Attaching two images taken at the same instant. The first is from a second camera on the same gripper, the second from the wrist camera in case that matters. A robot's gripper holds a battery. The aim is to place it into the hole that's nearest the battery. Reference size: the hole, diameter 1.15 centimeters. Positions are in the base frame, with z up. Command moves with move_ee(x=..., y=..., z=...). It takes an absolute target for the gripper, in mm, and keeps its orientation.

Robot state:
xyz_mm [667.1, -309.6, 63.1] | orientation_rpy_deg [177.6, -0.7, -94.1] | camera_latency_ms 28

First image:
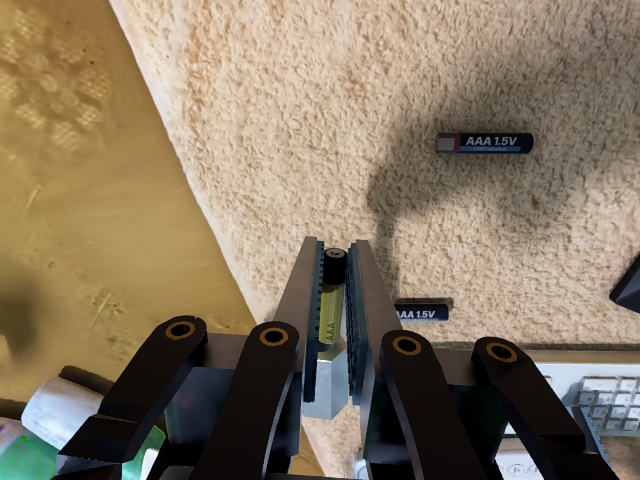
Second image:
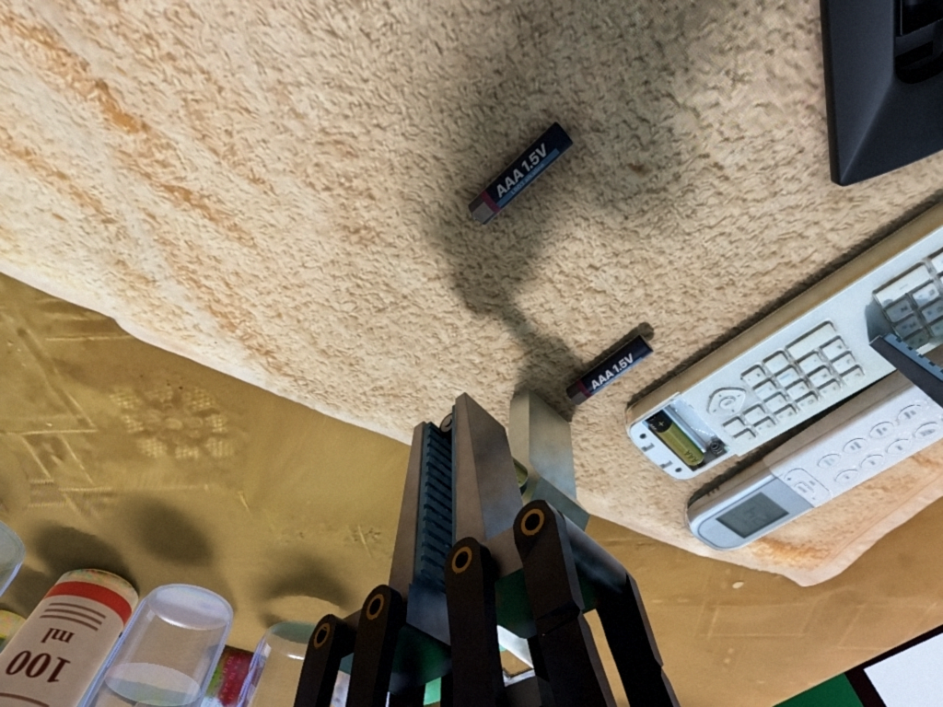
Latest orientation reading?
[177.6, -0.7, -94.1]
